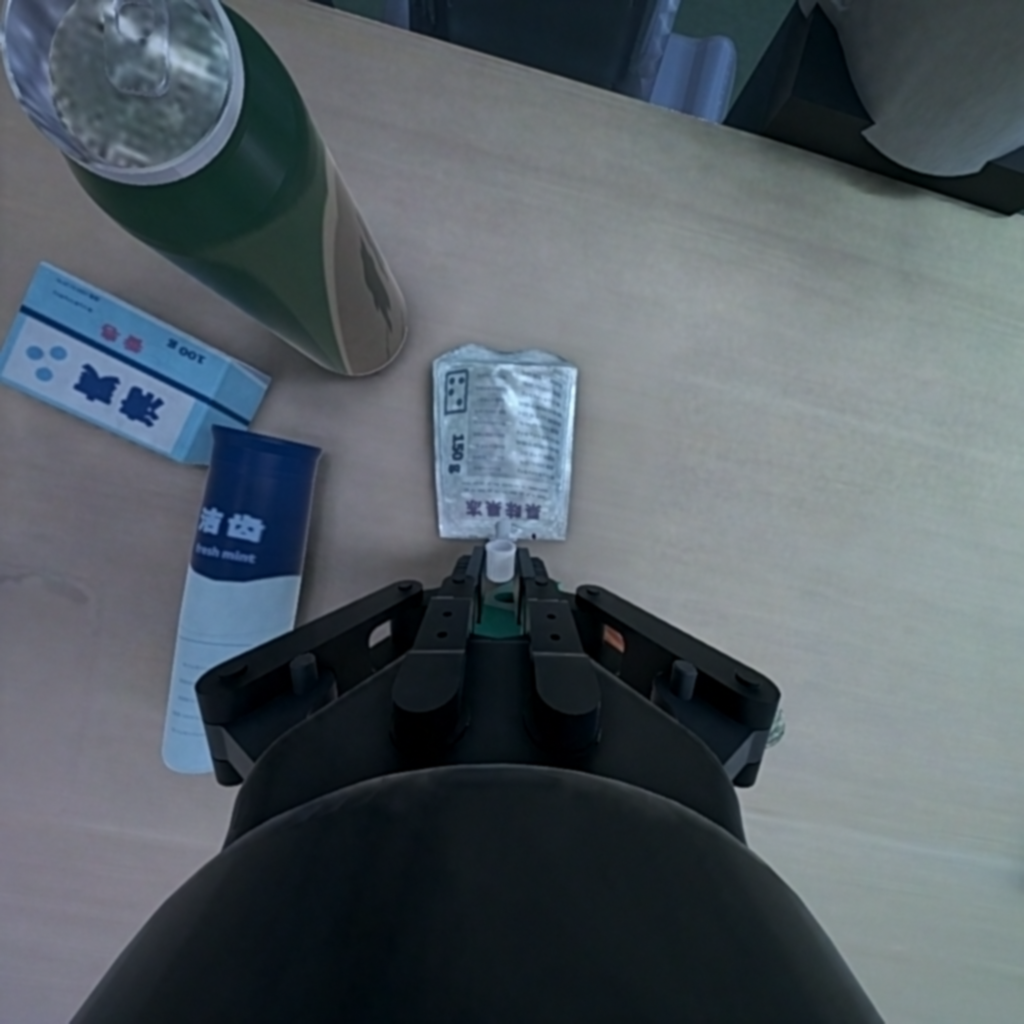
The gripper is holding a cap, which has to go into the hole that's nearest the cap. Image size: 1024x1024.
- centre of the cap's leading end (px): x=499, y=576
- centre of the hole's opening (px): x=509, y=597
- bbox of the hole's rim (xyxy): [493, 592, 525, 603]
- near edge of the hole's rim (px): x=509, y=603
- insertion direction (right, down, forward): [-0.03, 1.00, 0.07]
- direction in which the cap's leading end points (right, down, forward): [-0.04, 0.95, 0.32]
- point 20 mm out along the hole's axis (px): x=511, y=559

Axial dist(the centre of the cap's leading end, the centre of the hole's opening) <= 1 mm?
no
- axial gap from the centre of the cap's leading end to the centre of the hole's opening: 11.0 mm
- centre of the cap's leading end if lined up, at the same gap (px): x=510, y=576
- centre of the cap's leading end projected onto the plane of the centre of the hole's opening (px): x=499, y=597
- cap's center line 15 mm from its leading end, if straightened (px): x=500, y=547

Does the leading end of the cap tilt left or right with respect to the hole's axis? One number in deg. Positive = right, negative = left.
0

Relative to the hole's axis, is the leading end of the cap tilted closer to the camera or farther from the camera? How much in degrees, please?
farther, 15°

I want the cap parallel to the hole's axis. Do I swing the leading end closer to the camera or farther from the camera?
closer

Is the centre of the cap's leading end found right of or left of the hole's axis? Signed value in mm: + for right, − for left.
-5.5

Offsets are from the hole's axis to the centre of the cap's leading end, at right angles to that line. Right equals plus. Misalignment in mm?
-5.5 mm
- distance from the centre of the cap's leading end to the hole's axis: 5.5 mm
